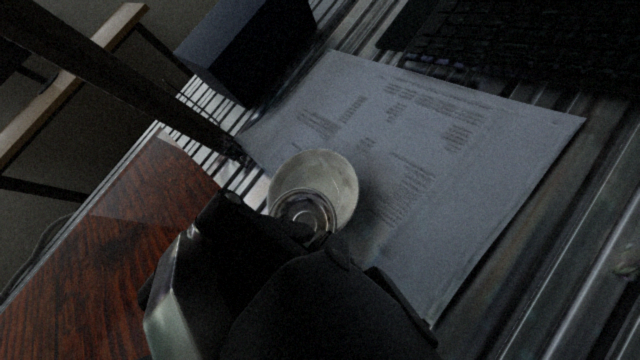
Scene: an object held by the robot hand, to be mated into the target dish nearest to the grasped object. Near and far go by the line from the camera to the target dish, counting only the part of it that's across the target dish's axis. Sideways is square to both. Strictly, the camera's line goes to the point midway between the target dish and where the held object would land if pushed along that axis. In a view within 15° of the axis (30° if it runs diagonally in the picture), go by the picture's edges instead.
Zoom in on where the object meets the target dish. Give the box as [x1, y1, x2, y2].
[180, 60, 480, 360]
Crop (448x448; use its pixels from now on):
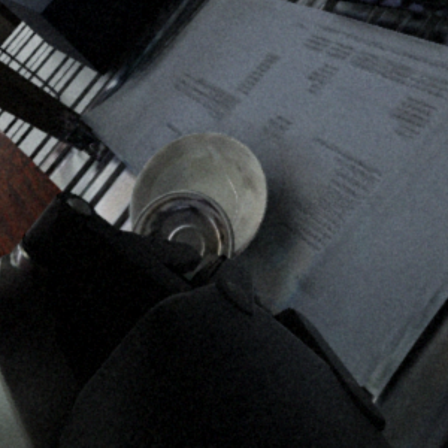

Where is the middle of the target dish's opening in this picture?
(192, 196)

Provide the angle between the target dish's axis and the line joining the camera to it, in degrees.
31

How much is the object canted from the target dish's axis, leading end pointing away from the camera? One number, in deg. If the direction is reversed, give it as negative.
6

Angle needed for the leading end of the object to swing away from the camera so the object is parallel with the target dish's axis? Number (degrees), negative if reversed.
-6

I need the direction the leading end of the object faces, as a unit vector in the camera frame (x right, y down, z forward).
[0.29, 0.32, 0.90]

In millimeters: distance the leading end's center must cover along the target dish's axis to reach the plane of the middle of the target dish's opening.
4.2 mm

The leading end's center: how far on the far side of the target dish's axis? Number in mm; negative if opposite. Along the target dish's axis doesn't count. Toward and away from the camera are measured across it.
-17.7

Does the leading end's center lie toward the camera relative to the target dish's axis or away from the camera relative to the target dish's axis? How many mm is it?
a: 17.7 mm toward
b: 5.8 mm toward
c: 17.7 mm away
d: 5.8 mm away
a

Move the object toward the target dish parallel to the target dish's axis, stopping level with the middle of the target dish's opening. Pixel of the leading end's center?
(190, 248)

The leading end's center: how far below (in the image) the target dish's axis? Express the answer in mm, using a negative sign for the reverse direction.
29.3

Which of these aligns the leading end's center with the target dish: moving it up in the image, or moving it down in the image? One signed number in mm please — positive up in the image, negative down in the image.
29.3
